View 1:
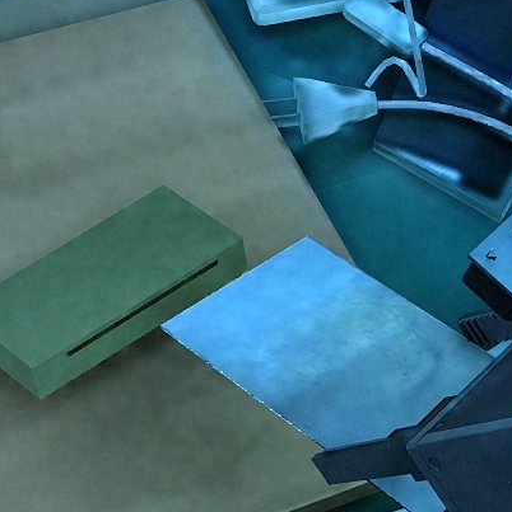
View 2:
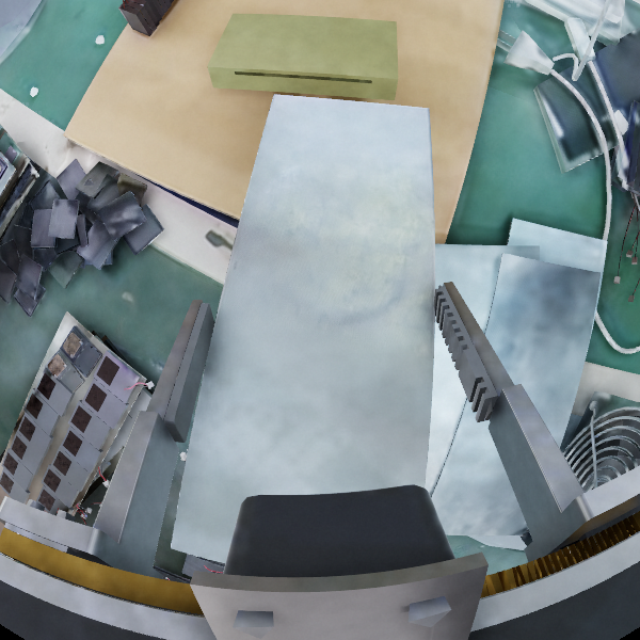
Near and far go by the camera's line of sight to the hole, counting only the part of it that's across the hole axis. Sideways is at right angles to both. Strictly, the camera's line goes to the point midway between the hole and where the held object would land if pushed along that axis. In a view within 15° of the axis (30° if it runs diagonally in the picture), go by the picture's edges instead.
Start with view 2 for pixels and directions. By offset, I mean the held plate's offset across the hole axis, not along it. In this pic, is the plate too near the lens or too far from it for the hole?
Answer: Too near

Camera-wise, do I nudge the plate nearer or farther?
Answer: farther

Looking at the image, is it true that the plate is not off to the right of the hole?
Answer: No

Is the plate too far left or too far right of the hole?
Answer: right
